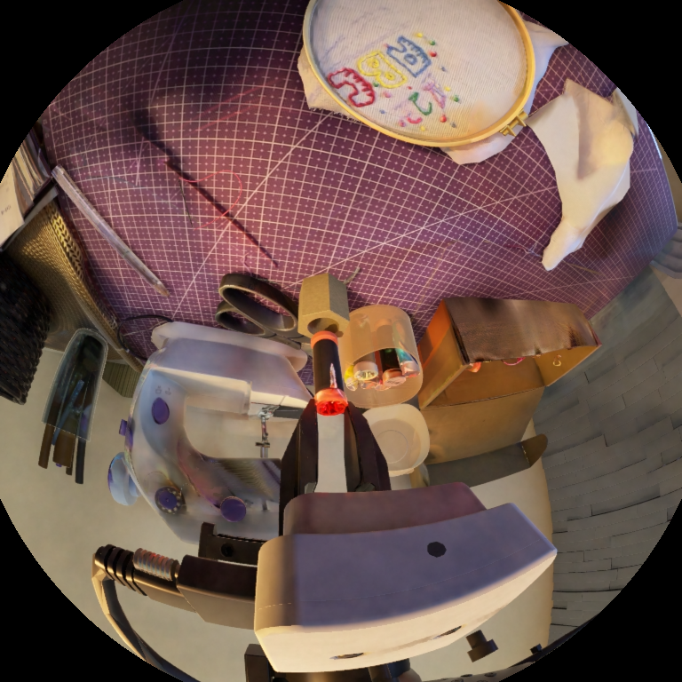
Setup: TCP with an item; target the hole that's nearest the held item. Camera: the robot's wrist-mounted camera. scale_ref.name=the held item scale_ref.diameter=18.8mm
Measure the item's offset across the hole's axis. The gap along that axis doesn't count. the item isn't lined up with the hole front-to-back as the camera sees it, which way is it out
back, away from the camera
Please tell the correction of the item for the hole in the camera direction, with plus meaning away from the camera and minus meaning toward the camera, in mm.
-6.8 mm
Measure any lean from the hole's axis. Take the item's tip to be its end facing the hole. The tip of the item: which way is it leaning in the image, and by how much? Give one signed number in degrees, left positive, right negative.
2°
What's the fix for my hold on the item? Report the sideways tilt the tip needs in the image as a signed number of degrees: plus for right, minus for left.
2°
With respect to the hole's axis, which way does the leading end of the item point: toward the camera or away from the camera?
Away
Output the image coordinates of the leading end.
(324, 340)
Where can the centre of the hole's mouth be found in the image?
(323, 327)
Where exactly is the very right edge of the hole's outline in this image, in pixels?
(339, 326)
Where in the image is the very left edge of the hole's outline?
(307, 328)
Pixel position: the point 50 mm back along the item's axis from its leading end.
(330, 401)
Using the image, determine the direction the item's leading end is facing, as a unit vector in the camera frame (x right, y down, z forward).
[-0.11, -0.69, 0.72]
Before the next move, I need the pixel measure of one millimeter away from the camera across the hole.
0.8
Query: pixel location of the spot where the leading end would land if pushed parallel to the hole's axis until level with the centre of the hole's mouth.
(324, 332)
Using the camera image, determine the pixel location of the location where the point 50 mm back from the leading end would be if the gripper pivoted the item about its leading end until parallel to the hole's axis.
(327, 409)
